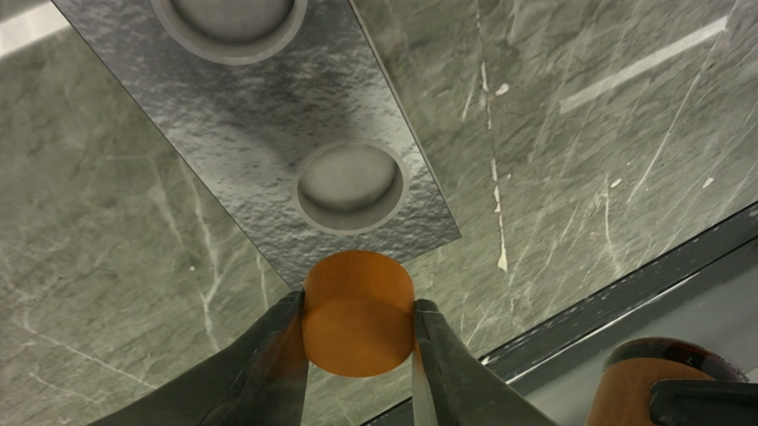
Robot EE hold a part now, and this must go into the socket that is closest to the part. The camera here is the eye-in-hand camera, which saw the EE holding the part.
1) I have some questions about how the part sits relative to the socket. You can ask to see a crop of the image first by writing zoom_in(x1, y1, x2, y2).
zoom_in(210, 0, 570, 360)
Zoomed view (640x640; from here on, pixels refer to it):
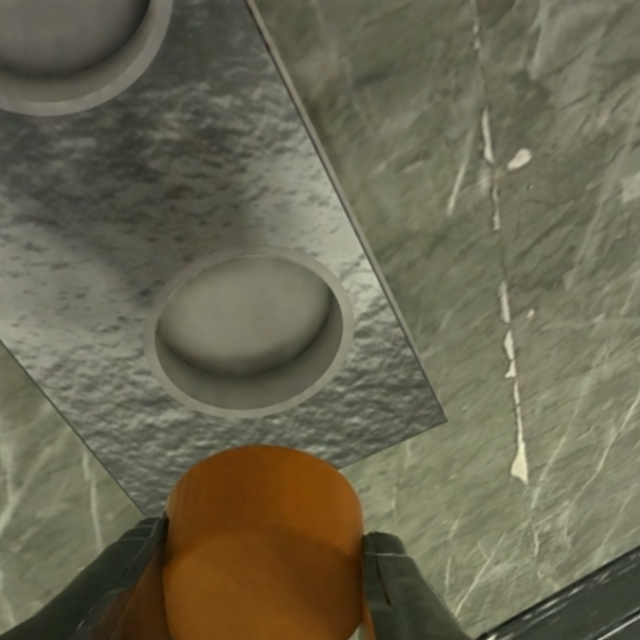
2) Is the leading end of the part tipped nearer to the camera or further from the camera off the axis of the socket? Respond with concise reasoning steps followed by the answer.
Leading end at [263, 524]
10 mm back along its center line: [262, 574]
If it were straight, that would be at [273, 577]
The difference has a component of 4.5 px nearer to the camera
At about 4.96 px/mm, that's 4.5 / 4.96 = 0.9 mm
Its back end leans asin(0.9 / 10) = 5° that way, so its leading end points further from the camera
=> Further
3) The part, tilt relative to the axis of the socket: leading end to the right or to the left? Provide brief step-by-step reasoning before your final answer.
Leading end at [263, 524]
10 mm back along its center line: [262, 574]
If it were straight, that would be at [273, 577]
The difference has a component of 10.7 px to the left
At about 7.5 px/mm, that's 10.7 / 7.5 = 1.4 mm
Its back end leans asin(1.4 / 10) = 8° that way, so its leading end points to the right
=> Right
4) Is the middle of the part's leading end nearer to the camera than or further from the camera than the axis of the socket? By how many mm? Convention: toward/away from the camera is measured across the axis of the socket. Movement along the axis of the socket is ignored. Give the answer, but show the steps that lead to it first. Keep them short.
Leading end at [263, 524], socket at [250, 336]
Gap along the axis ≈ 35.1 mm
Pushed straight in, it lands at [235, 373]
Its miss has a component of 33.8 px further from the camera
Scale that way ≈ 4.81 px/mm
Offset = 33.8 / 4.81 = 7.0 mm
=> 7.0 mm further
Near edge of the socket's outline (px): [234, 256]
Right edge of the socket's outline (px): [342, 318]
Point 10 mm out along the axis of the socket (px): [258, 373]
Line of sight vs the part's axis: 42°
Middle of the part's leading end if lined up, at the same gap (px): [281, 484]
